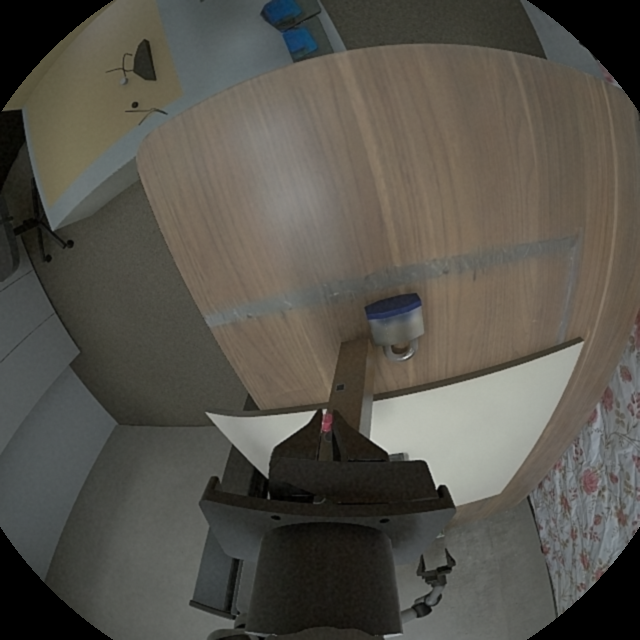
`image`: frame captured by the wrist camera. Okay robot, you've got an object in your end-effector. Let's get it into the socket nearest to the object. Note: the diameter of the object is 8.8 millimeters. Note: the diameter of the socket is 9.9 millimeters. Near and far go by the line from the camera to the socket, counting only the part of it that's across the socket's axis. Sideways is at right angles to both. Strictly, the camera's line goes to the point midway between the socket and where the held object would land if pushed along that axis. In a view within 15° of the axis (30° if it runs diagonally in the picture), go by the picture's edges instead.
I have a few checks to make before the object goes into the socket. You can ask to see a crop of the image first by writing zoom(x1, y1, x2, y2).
zoom(260, 380, 360, 480)
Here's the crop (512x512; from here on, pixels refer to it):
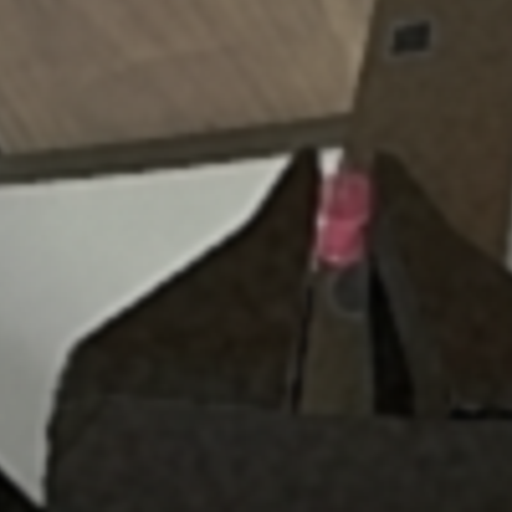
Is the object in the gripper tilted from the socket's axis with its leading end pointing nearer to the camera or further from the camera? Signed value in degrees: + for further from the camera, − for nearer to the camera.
15
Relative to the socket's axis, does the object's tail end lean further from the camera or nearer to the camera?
nearer
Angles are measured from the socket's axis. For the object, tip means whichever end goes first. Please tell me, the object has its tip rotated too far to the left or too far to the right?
Too far to the left.
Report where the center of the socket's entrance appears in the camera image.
x=363, y=285
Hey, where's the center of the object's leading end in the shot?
x=338, y=244
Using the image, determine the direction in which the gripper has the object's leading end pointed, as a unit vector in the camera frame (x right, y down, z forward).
[-0.04, 0.82, 0.57]
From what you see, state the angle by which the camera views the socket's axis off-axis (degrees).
38°
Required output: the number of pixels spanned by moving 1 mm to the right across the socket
6.6
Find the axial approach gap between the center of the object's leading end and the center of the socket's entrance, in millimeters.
11 mm
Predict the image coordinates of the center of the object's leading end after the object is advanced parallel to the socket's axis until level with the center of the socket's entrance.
x=364, y=283
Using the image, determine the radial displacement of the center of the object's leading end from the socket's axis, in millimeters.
0 mm
